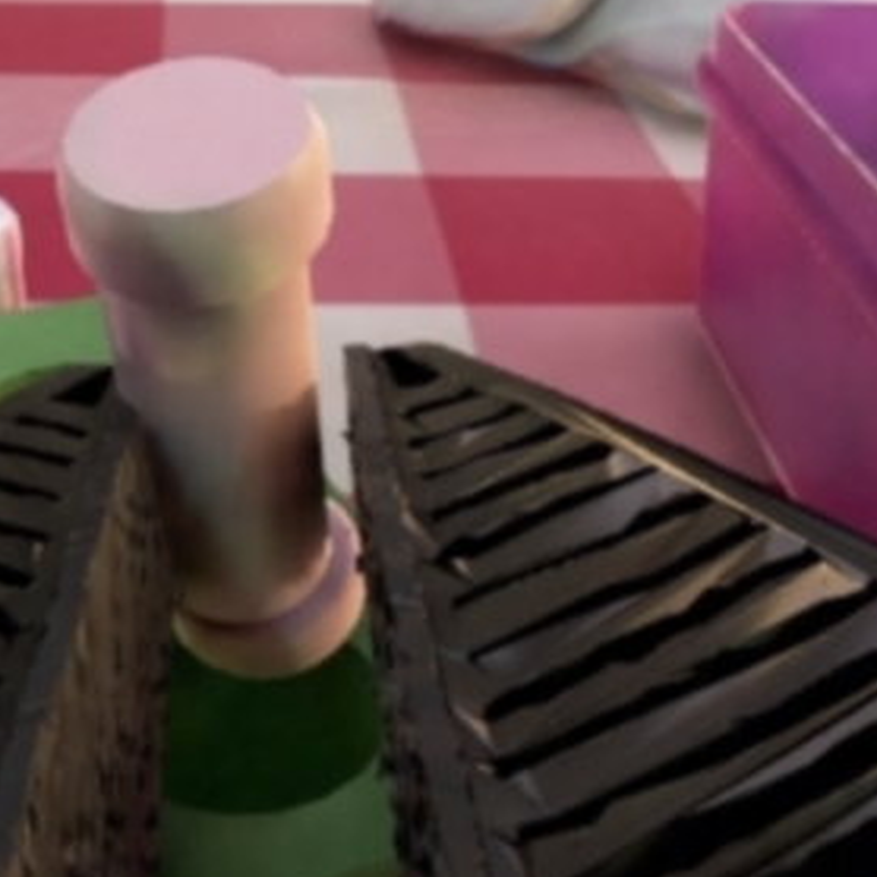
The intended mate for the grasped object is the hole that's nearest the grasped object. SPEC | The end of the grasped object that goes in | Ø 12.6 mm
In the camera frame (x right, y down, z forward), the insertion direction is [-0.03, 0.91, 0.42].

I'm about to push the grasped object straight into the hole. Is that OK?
Not yet. Swing the grasped object's top 6 degrees right and 15 degrees away from the camera, pivoting on its lower end. Shift the grasped object 7 mm toward the camera. Then guide it straight in.
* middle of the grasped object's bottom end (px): x=267, y=605
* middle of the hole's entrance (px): x=243, y=706
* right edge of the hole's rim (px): x=391, y=707
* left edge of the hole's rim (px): x=94, y=701
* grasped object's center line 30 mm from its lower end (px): x=215, y=272
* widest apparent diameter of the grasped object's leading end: 195 px
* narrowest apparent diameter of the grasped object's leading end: 158 px
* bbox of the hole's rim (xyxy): [95, 611, 390, 815]
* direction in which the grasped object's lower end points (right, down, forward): [0.06, 0.76, 0.64]
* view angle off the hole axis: 45 degrees
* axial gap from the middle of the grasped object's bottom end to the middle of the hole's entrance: 2 mm
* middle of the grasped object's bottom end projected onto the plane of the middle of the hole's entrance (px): x=267, y=628
